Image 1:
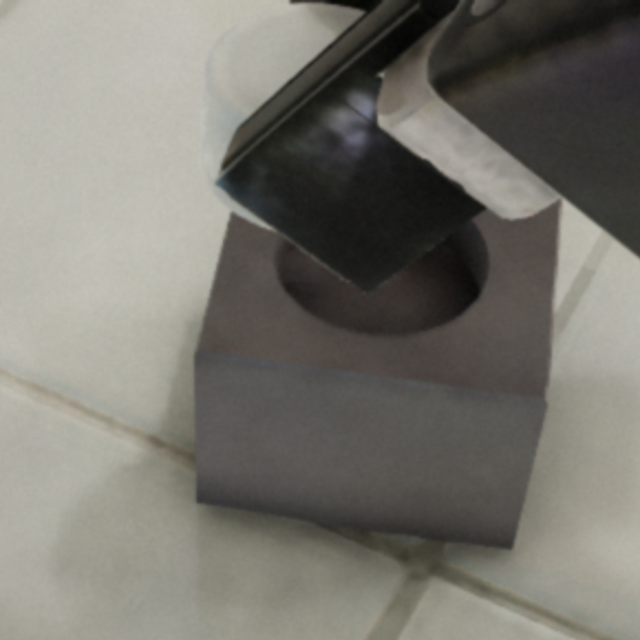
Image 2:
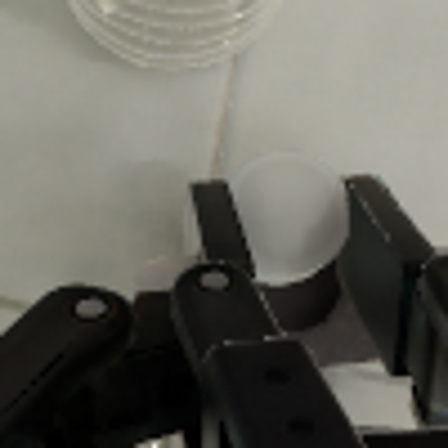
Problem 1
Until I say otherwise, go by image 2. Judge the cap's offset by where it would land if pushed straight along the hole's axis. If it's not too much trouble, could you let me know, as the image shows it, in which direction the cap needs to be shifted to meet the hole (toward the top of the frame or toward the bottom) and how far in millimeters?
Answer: Toward the bottom of the frame, 7.8 mm
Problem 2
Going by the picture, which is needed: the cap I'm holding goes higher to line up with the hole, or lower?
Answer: lower
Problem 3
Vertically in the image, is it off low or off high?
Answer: High
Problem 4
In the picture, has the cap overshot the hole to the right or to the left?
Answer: It has overshot to the left.
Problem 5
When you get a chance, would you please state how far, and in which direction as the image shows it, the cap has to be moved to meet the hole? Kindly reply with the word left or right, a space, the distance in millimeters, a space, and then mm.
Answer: right 7.1 mm
